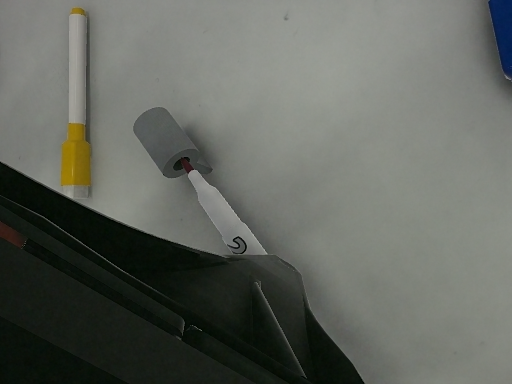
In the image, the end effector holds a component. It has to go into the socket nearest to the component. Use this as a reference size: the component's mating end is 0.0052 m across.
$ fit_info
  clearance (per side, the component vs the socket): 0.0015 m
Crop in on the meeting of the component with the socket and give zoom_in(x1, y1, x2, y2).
zoom_in(140, 120, 240, 220)
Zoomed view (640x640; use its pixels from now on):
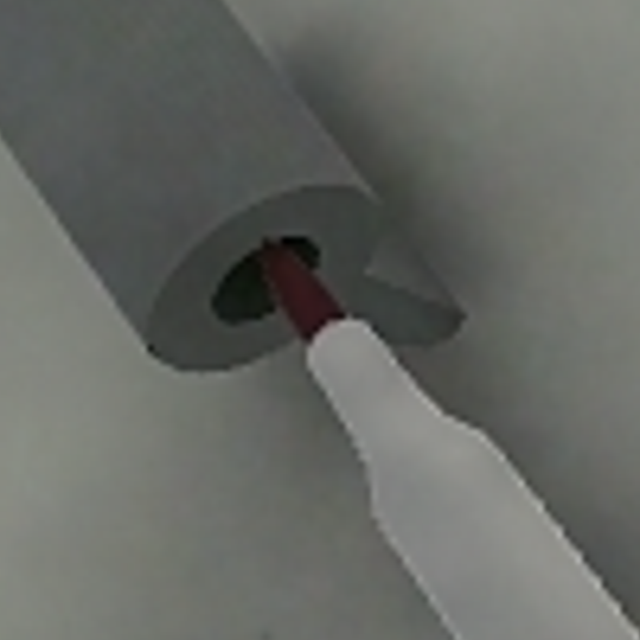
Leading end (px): (262, 240)
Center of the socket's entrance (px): (266, 280)
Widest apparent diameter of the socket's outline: 123 px
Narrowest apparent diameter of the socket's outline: 63 px
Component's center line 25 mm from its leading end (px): (465, 523)
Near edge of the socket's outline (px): (246, 254)
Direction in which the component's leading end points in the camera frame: [-0.56, -0.73, 0.39]
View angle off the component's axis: 58°
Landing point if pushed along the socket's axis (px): (258, 235)
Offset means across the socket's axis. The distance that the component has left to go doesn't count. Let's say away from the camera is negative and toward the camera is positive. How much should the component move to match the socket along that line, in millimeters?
-5.2 mm
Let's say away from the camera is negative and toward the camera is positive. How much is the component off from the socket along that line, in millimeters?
+5.2 mm
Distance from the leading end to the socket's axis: 5.3 mm
